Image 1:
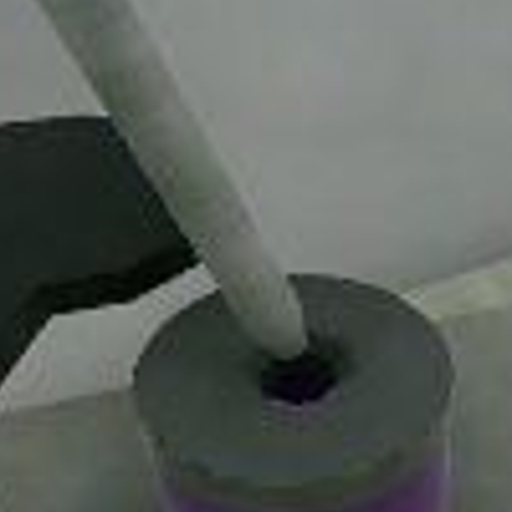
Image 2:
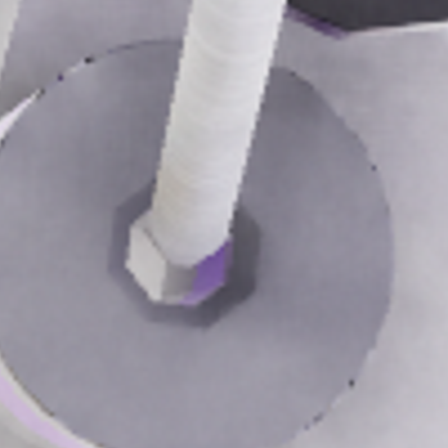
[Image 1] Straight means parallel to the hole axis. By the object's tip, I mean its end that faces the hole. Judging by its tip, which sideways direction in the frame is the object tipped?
Right
